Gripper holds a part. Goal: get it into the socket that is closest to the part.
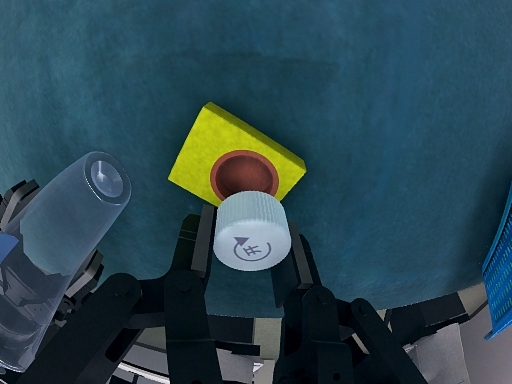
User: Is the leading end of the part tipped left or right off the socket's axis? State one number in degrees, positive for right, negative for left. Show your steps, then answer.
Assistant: Leading end at [250, 218]
10 mm back along its center line: [251, 234]
If it were straight, that would be at [248, 234]
The difference has a component of 3.1 px right
At about 2.38 px/mm, that's 3.1 / 2.38 = 1.3 mm
Its tail end leans asin(1.3 / 10) = 7° that way, so its leading end points left
Final answer: -7
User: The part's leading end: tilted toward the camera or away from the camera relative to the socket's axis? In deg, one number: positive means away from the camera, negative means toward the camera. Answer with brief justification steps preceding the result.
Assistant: If it were straight, the part would be seen about 41° from end-on
It's seen about 42° from end-on
Its tail end leans 42 - 41 = 1° away from the camera, so its leading end points toward the camera
Final answer: -1
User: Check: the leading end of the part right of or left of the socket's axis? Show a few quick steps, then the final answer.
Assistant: Leading end at [250, 218], socket at [243, 182]
Gap along the axis ≈ 29.3 mm
Pushed straight in, it lands at [255, 185]
Its miss has a component of 11.4 px right
Scale that way ≈ 1.78 px/mm
Offset = 11.4 / 1.78 = 6.4 mm
Final answer: right
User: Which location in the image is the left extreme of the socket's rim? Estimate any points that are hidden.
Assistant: [215, 177]
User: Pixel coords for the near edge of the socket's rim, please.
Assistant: [248, 155]
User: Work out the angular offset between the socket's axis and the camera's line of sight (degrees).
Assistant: 32°
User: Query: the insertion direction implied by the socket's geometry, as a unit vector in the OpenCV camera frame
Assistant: [0.07, -0.55, 0.83]
